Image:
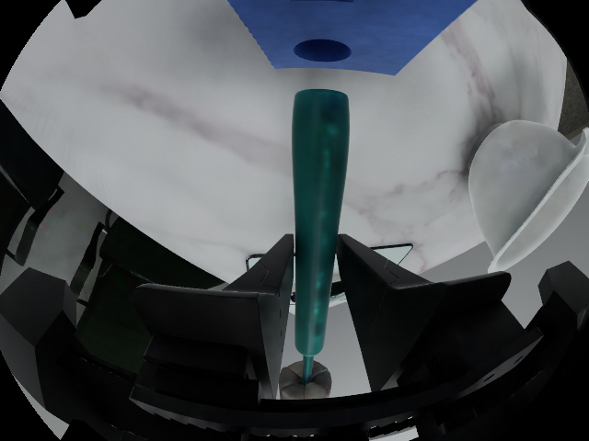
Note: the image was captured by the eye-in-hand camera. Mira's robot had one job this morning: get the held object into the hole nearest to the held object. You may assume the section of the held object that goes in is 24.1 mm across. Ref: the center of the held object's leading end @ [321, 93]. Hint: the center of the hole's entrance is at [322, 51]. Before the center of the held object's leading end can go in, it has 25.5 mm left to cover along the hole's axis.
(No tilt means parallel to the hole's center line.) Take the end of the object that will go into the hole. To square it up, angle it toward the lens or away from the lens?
Away from the lens

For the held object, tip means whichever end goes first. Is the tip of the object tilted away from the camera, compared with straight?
No

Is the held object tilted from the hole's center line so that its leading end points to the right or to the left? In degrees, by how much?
1 degree left

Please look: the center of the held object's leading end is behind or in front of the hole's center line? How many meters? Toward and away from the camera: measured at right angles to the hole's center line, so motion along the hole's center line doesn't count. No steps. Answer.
0.0122 m in front

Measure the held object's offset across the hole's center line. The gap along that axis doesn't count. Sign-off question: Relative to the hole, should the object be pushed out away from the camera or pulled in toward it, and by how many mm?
Out away from the camera, 12.2 mm
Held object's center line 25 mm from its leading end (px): [320, 151]
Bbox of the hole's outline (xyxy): [293, 39, 351, 61]
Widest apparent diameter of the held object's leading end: 53 px
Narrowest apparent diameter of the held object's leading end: 10 px
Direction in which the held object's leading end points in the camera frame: [0.00, -0.93, -0.37]
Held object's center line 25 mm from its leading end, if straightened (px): [319, 151]
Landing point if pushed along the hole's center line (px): [321, 40]
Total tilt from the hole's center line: 4 degrees
